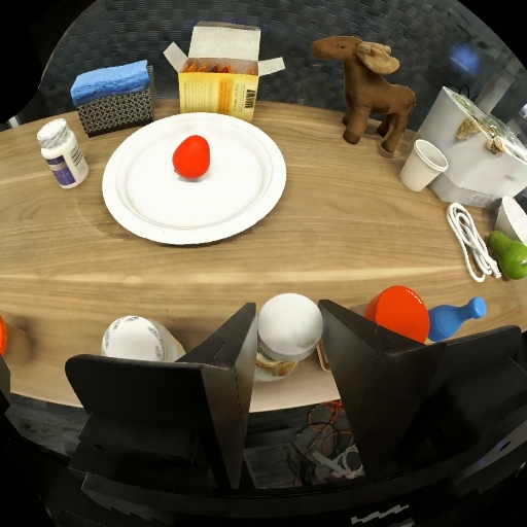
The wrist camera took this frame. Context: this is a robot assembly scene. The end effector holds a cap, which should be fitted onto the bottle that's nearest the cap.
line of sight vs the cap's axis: 20°
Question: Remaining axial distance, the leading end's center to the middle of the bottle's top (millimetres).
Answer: Hard to tell from nearly end-on: probably 22 to 37 mm. A side view would settle it.
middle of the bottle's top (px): [274, 342]
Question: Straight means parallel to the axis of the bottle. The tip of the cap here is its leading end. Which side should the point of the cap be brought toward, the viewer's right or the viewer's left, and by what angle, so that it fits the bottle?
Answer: The viewer's left, 10°
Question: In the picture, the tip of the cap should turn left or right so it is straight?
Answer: left
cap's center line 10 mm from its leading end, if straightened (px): [294, 326]
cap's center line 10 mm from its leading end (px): [290, 323]
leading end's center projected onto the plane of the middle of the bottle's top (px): [274, 342]
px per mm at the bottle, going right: 1.8
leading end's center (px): [288, 331]
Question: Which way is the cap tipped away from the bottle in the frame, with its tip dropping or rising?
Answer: dropping
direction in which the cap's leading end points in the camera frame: [0.02, 0.56, 0.83]
